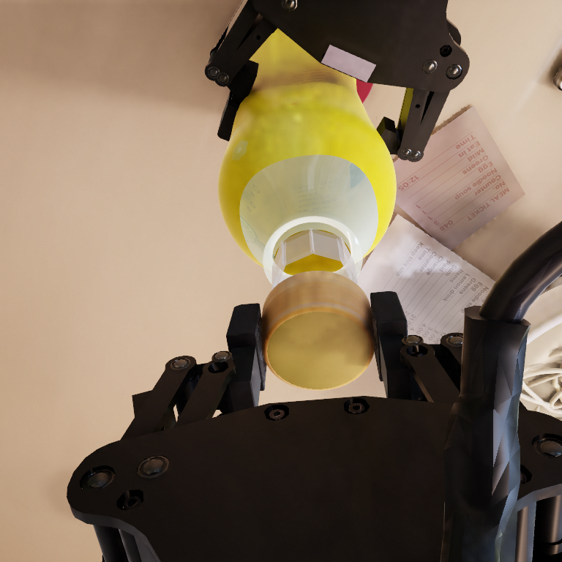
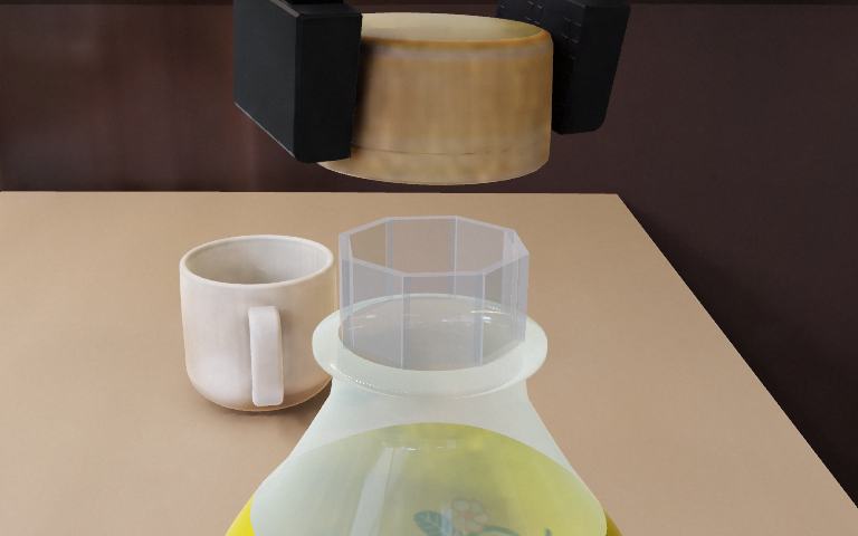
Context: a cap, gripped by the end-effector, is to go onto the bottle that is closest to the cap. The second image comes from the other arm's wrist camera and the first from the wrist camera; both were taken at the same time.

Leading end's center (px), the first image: (316, 314)
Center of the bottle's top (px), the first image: (314, 286)
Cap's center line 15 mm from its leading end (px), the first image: (318, 349)
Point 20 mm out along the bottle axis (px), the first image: (317, 327)
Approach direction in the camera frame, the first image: [0.00, -0.57, 0.82]
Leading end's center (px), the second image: (426, 153)
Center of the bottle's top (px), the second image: (432, 243)
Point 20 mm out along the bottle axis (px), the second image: (434, 92)
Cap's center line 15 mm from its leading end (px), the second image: (430, 36)
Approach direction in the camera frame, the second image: [-0.02, 0.94, 0.35]
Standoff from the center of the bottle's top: 11.7 mm
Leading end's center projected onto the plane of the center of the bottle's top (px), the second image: (425, 239)
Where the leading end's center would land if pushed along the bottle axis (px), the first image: (314, 291)
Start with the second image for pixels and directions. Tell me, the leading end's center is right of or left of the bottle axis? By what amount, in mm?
Left, 0.9 mm
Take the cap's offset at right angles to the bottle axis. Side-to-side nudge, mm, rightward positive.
0.9 mm
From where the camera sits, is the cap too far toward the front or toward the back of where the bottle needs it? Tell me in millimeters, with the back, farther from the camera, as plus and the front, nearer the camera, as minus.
+1.7 mm
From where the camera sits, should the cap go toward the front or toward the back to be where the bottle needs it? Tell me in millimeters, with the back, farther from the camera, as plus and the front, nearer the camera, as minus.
-1.7 mm
